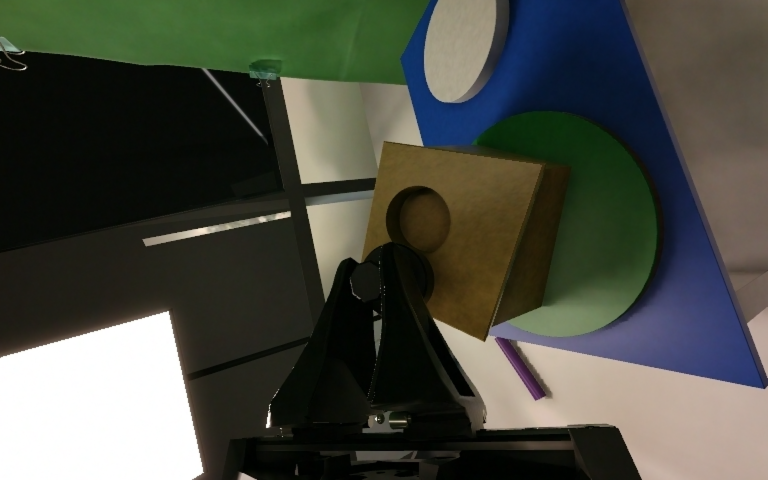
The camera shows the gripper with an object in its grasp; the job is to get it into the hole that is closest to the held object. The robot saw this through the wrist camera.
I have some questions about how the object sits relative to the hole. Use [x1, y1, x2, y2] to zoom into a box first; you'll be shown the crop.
[250, 120, 540, 410]
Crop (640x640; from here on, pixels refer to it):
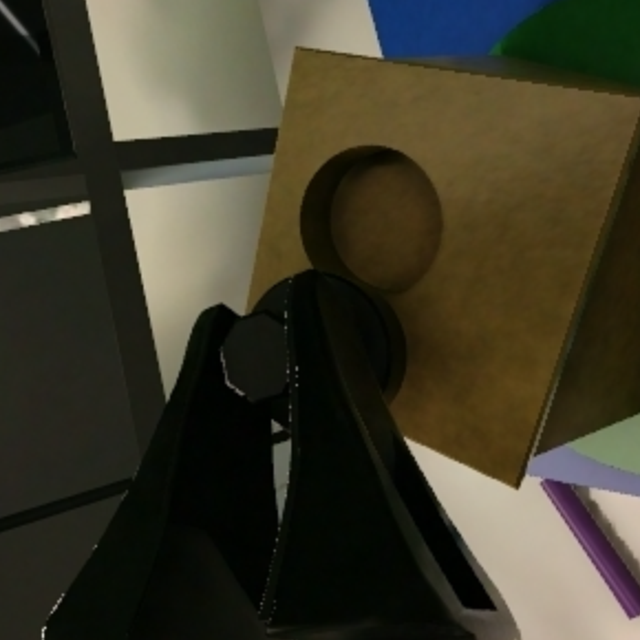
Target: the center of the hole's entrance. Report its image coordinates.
(366, 223)
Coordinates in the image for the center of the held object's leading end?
(333, 352)
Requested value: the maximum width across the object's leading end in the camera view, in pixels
153 px
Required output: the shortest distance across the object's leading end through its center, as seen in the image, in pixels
140 px
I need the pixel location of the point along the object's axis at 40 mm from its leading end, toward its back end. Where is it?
(264, 356)
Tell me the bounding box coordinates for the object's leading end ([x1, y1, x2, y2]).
[267, 277, 407, 430]
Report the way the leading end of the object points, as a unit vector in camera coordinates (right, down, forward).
[0.43, 0.11, 0.90]
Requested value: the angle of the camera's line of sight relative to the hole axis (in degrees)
24°
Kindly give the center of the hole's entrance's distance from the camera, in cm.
16.1 cm
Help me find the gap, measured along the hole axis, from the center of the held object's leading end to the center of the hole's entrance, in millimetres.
6.9 mm
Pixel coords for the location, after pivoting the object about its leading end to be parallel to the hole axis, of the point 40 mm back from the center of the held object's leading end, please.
(249, 395)
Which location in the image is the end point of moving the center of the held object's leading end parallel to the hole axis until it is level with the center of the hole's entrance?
(344, 346)
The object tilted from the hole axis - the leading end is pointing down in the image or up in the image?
down
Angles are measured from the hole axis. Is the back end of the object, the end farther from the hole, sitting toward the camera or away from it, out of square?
Toward the camera
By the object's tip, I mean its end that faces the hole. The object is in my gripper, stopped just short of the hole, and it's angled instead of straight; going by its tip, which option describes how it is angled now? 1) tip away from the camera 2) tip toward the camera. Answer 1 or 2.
1
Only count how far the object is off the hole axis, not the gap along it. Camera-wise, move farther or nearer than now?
Nearer
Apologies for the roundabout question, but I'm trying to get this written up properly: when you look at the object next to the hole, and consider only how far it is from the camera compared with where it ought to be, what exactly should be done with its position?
Move it closer to the camera
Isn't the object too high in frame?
No
